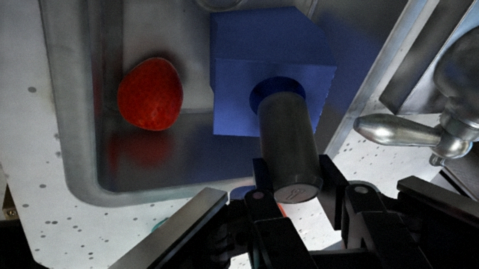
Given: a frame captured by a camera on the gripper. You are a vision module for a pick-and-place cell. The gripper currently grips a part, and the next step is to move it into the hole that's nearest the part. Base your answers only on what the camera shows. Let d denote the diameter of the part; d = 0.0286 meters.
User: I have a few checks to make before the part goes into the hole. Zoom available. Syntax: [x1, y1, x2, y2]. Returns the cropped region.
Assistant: [190, 40, 360, 210]
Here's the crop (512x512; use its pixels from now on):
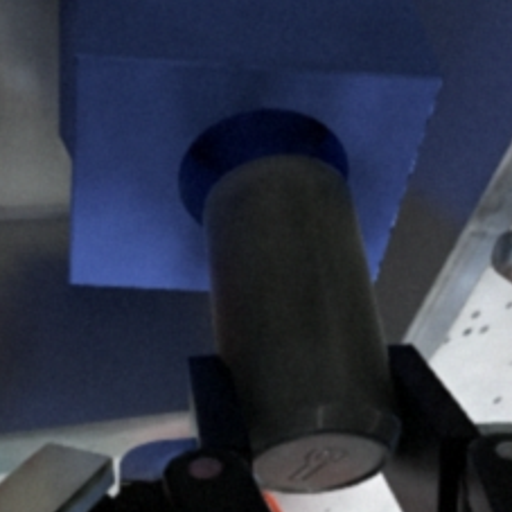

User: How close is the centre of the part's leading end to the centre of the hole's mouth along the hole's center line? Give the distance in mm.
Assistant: 5 mm

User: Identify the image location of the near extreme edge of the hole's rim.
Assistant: x=252, y=110

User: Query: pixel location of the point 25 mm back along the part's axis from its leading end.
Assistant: x=293, y=311

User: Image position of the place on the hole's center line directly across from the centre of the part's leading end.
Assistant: x=265, y=196

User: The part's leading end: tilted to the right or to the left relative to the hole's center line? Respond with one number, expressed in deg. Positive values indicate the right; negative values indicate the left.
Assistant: -1

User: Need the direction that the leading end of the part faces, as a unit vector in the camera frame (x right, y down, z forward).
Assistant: [-0.05, -0.82, 0.57]

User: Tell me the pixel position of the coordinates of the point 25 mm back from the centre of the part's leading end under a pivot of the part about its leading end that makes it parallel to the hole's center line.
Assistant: x=289, y=295

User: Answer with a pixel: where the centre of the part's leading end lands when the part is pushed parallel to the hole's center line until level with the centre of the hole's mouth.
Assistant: x=273, y=184

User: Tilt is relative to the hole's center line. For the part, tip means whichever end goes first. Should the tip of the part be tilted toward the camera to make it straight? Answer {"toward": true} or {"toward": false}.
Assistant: {"toward": false}

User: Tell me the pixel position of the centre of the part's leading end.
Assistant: x=275, y=201

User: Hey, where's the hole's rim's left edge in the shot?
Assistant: x=179, y=192

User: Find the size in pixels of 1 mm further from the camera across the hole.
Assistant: 4.0

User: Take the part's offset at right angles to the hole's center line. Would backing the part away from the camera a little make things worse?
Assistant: Yes

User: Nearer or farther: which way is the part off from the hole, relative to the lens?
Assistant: Farther

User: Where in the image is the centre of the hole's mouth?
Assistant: x=262, y=179
